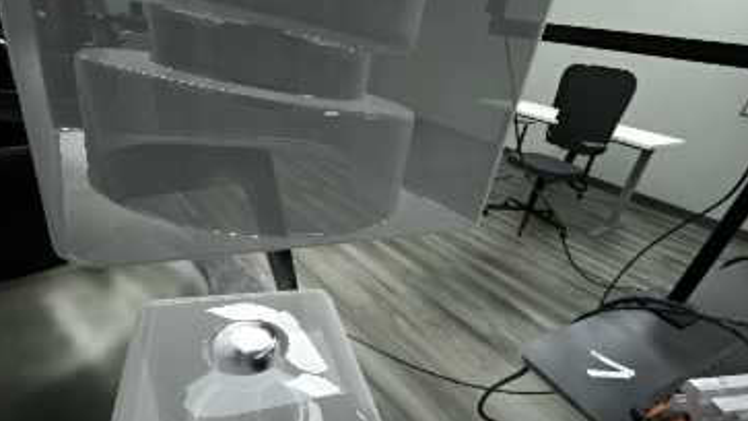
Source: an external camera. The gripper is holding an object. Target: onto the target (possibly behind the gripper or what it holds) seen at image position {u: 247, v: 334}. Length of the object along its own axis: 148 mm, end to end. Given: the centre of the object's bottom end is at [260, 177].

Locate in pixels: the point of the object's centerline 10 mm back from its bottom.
[264, 103]
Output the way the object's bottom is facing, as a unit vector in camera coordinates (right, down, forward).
[-0.18, 0.86, 0.47]
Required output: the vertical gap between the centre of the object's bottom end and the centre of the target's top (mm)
33.9
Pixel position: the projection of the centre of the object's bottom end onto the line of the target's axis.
[241, 165]
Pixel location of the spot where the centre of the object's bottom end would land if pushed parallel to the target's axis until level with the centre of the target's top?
[261, 349]
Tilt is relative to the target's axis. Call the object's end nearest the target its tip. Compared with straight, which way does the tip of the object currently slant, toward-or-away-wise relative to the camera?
Toward the camera
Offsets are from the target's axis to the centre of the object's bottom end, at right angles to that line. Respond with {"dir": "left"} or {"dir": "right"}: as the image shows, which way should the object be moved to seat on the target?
{"dir": "left"}
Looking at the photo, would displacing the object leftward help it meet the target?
Yes
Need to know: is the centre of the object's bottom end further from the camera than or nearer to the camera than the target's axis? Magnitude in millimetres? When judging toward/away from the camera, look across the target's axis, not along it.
4.8 mm nearer
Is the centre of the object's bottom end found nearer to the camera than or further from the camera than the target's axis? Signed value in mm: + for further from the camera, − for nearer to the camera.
-4.8
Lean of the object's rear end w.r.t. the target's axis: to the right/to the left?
right
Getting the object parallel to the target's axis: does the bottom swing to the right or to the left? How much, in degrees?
3° right
